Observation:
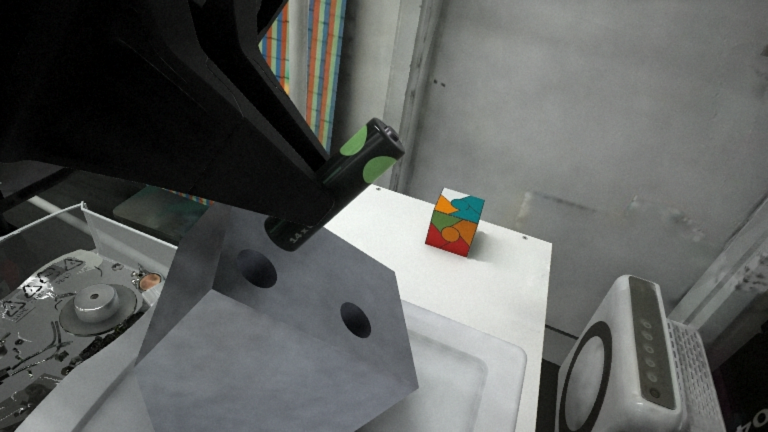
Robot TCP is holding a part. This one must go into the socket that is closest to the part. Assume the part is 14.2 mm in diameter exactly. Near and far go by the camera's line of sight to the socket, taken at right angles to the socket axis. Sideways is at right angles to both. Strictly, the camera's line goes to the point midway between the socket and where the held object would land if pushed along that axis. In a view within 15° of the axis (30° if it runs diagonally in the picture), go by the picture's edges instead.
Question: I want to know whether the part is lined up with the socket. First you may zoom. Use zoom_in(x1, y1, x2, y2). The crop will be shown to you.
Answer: zoom_in(180, 100, 430, 350)
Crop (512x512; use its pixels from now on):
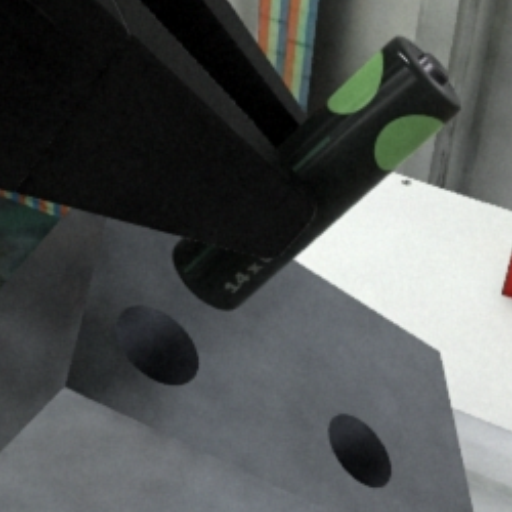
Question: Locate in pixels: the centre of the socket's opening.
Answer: [158, 344]
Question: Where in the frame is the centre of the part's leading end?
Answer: [205, 277]
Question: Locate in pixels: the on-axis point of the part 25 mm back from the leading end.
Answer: [313, 178]
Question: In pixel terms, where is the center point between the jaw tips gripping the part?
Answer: [309, 217]
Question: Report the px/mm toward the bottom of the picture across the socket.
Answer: 6.6
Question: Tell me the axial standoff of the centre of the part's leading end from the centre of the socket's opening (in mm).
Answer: 8.5 mm
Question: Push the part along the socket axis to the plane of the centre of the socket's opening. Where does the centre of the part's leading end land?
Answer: [174, 309]
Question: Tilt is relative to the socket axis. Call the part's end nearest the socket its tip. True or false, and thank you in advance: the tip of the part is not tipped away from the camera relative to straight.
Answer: True
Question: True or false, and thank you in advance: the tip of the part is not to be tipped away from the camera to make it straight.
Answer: False
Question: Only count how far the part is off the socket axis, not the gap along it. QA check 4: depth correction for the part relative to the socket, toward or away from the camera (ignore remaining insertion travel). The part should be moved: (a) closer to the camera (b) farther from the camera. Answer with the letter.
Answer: a
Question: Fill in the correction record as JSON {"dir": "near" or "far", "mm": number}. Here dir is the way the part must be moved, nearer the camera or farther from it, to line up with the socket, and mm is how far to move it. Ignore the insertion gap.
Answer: {"dir": "near", "mm": 9.5}
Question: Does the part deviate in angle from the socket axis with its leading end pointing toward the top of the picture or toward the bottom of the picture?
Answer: up
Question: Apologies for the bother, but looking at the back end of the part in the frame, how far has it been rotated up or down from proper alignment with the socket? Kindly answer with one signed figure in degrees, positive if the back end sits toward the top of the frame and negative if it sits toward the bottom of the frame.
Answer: -2°
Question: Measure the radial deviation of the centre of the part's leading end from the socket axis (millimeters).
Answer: 9.8 mm
